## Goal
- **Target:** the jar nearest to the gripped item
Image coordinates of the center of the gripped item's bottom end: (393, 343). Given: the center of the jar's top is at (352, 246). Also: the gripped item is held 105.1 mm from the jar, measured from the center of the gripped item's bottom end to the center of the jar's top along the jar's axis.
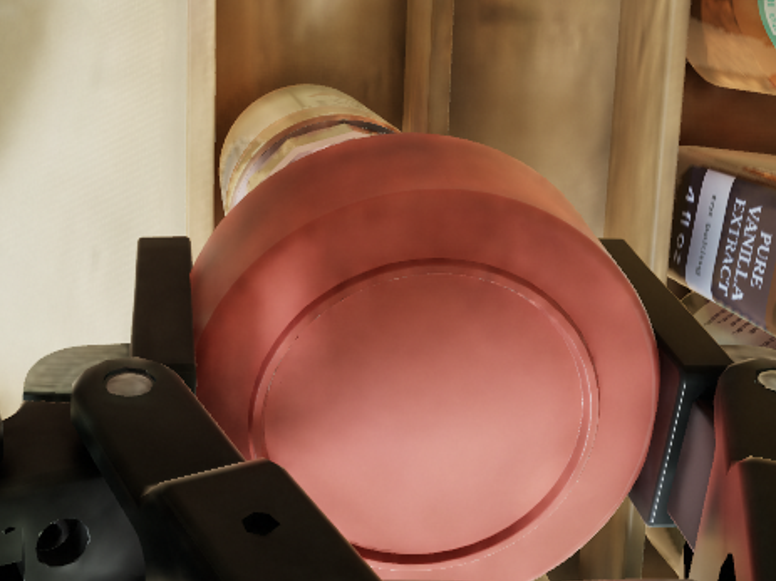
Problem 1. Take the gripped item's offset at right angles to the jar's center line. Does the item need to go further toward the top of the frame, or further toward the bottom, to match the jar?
Further toward the bottom

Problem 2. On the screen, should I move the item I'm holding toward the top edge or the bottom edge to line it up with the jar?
bottom

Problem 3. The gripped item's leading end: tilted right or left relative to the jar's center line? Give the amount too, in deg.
1° left

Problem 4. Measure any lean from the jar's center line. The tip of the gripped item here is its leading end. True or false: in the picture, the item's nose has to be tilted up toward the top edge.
False

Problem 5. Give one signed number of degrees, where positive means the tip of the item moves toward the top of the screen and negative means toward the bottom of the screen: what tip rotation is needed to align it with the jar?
-10
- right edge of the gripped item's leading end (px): (611, 341)
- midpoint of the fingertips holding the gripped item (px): (369, 291)
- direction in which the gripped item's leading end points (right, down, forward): [-0.01, -0.36, 0.93]
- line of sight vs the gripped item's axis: 28°
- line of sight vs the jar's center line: 14°
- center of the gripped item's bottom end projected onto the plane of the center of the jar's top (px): (309, 206)
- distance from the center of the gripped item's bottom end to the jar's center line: 12.9 mm
